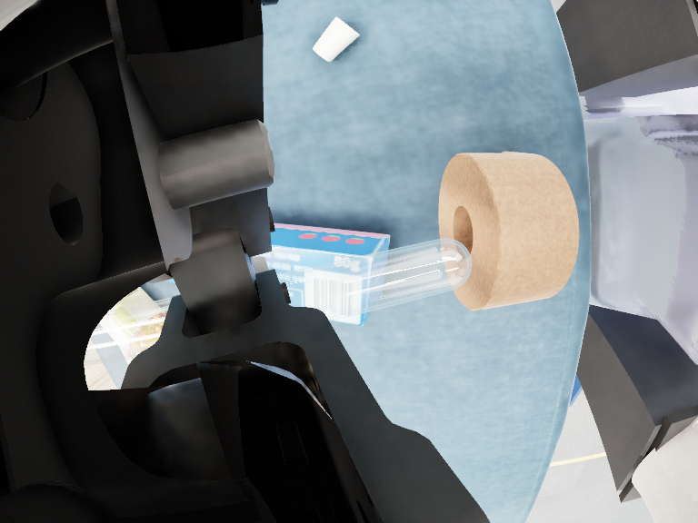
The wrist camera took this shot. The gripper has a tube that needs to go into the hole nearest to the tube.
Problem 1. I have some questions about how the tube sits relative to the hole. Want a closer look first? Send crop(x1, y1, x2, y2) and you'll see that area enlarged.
crop(290, 160, 560, 430)
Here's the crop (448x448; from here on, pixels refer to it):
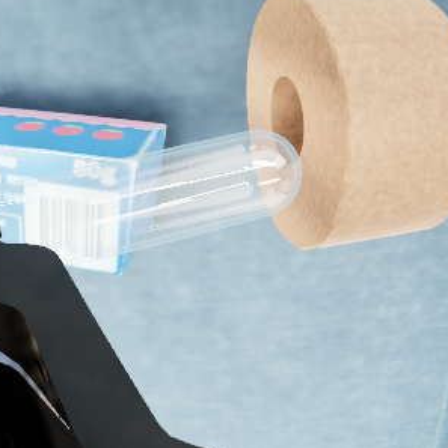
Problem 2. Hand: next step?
Tilt the tube's rear end 6.5 deg up in the image and 6.5 deg away from the camera, pivoting on its leading end. Shift the tube 10.8 mm up in the image and 6.2 mm away from the camera. Then push it straight in.
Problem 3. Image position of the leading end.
(295, 164)
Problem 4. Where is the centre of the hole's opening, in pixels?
(286, 120)
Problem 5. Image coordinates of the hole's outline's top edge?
(281, 76)
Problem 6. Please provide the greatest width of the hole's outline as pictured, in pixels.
88 px
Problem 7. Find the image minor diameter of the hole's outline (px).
32 px
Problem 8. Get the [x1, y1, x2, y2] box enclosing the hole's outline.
[270, 76, 304, 164]
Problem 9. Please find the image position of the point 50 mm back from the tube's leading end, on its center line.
(88, 213)
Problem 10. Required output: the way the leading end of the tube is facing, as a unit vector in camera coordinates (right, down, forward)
[0.97, -0.21, 0.13]
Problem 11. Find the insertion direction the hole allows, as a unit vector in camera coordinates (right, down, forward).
[0.99, -0.10, 0.02]
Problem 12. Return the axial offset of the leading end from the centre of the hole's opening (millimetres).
1.1 mm
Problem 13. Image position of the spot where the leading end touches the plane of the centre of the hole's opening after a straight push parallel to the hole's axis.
(299, 163)
